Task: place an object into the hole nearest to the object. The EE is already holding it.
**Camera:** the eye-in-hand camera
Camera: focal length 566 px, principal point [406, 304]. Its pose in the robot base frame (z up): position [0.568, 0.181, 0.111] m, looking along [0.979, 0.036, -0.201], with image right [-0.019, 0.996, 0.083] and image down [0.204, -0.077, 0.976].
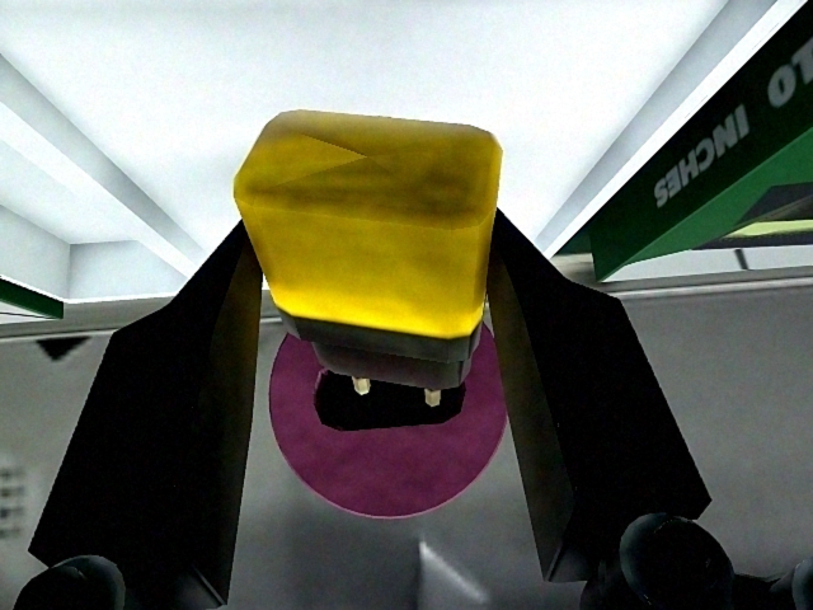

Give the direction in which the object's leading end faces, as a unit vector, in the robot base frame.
[0.91, 0.03, 0.42]
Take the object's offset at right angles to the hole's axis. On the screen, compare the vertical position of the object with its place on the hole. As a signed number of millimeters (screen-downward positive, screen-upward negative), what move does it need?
-1.3 mm
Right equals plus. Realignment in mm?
-2.2 mm
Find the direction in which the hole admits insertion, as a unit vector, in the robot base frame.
[1.00, 0.00, 0.00]
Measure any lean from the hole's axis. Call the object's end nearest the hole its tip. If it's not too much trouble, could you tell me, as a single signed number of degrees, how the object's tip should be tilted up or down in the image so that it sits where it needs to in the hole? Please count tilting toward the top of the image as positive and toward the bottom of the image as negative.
+24°
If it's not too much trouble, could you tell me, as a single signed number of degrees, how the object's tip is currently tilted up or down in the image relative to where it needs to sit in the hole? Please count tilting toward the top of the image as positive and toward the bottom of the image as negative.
-24°
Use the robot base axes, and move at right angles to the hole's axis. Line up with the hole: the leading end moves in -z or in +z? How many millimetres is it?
1.5 mm -z
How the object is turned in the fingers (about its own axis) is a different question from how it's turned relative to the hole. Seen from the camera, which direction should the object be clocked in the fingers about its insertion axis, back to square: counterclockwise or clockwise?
counterclockwise
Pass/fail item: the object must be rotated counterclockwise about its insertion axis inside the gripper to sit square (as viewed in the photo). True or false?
True
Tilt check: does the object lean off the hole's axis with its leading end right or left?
right
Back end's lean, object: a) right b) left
b
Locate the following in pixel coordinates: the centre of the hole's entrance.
[389, 391]
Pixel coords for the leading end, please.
[397, 396]
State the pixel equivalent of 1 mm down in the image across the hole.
3.9
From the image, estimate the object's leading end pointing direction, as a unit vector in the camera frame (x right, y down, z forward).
[0.05, 0.59, 0.81]
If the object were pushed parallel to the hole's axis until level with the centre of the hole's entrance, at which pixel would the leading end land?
[397, 396]
